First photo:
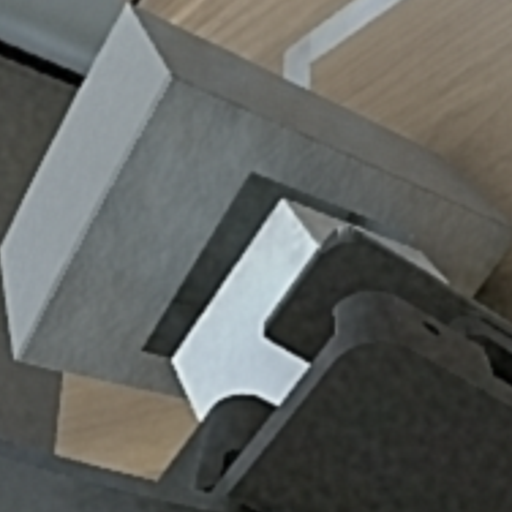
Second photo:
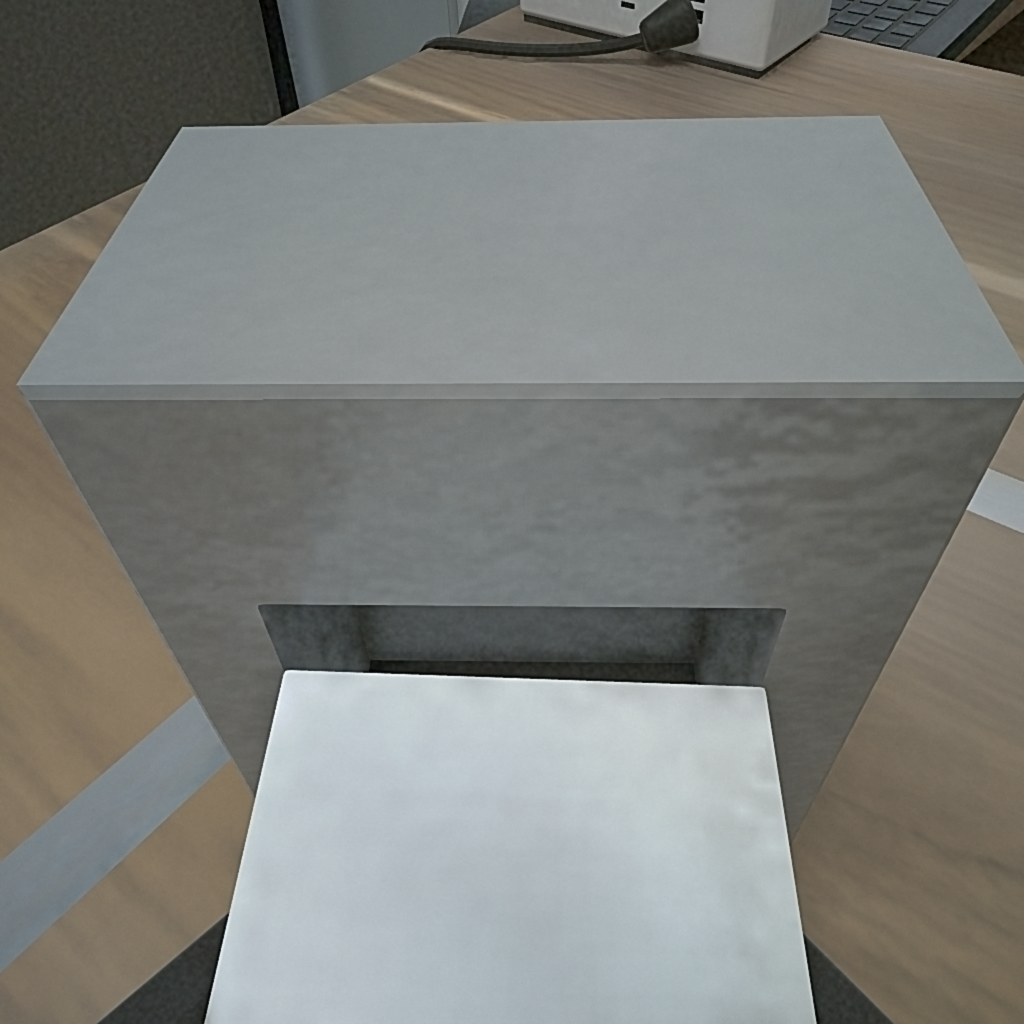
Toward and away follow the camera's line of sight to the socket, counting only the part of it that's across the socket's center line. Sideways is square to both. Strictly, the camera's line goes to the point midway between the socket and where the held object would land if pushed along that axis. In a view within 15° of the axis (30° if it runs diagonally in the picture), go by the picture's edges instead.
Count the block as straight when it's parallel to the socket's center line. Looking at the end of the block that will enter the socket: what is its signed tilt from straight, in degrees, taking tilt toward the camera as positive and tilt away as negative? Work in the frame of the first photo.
4°
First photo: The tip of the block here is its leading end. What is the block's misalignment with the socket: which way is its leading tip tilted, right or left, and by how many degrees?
Left, 2 degrees
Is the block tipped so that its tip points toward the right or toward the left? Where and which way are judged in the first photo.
Its tip points toward the left.
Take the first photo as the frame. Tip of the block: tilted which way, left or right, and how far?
2° to the left
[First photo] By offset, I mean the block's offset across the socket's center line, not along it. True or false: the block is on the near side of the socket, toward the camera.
False
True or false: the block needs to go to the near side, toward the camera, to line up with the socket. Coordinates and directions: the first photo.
True
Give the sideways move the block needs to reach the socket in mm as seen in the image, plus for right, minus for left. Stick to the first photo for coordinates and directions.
-2.7 mm
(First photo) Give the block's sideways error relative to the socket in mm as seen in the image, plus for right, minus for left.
+2.7 mm
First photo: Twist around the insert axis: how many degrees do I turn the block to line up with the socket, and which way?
2°, counterclockwise
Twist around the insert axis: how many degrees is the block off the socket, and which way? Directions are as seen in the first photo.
2°, clockwise
